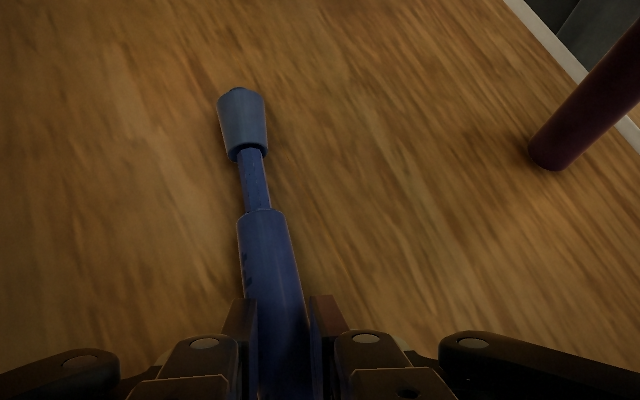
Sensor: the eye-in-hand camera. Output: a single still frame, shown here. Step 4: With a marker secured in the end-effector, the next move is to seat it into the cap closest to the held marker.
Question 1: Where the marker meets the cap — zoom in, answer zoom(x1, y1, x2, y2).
zoom(200, 100, 310, 210)
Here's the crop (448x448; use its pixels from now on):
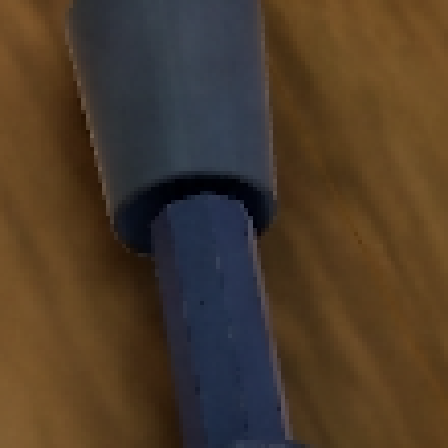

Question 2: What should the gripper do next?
It's lined up and straight, so push it straight in.

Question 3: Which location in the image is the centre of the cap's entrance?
[195, 219]

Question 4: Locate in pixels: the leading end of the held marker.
[201, 222]

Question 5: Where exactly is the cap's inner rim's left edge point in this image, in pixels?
[120, 229]

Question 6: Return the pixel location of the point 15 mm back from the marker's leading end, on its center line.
[226, 369]

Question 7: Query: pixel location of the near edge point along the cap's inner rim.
[188, 176]

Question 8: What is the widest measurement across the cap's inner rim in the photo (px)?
149 px

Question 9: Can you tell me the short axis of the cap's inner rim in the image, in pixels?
81 px

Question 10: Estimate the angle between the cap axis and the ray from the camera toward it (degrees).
57 degrees

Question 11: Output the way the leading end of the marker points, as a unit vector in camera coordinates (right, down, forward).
[-0.21, -0.87, 0.44]

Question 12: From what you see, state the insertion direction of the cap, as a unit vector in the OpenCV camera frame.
[-0.20, -0.88, 0.43]

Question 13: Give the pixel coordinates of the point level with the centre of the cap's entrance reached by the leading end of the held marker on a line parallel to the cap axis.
[198, 208]

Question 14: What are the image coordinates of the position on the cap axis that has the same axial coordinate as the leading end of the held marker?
[198, 232]

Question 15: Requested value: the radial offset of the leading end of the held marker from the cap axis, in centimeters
0.16 cm
